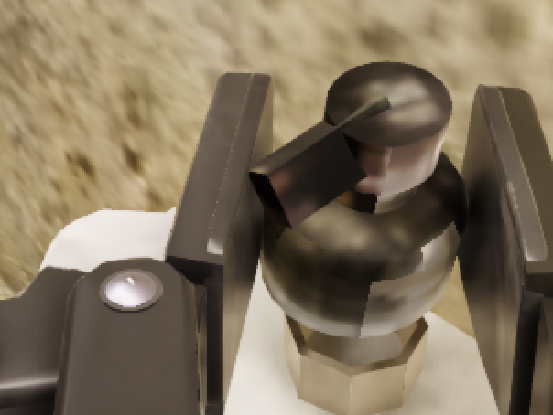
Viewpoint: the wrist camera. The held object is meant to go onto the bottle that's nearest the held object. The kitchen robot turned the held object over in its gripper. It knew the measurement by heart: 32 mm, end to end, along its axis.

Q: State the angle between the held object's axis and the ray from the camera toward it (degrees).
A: 36°
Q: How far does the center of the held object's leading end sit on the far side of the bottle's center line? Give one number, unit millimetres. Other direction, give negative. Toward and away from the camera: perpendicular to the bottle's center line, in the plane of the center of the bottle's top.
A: -0.1
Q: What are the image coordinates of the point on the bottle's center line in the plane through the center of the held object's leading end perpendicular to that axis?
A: [358, 260]
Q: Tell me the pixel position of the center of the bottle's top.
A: [355, 319]
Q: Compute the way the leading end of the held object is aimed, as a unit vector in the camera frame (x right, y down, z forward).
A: [-0.07, 0.68, 0.73]
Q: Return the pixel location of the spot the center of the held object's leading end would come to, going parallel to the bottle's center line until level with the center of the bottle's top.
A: [352, 319]
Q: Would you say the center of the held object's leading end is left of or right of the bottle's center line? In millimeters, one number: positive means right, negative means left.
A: -0.4
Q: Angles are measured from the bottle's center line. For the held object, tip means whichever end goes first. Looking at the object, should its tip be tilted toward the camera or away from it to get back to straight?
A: toward
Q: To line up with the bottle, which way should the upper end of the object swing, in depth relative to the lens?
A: Away from the lens
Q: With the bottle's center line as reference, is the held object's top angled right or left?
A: Right
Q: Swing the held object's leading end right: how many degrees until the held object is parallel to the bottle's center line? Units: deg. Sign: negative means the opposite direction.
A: 5
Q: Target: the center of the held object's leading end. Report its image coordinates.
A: [355, 261]
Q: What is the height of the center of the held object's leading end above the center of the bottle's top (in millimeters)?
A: 11.1 mm
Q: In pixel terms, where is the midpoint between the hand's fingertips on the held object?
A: [366, 159]
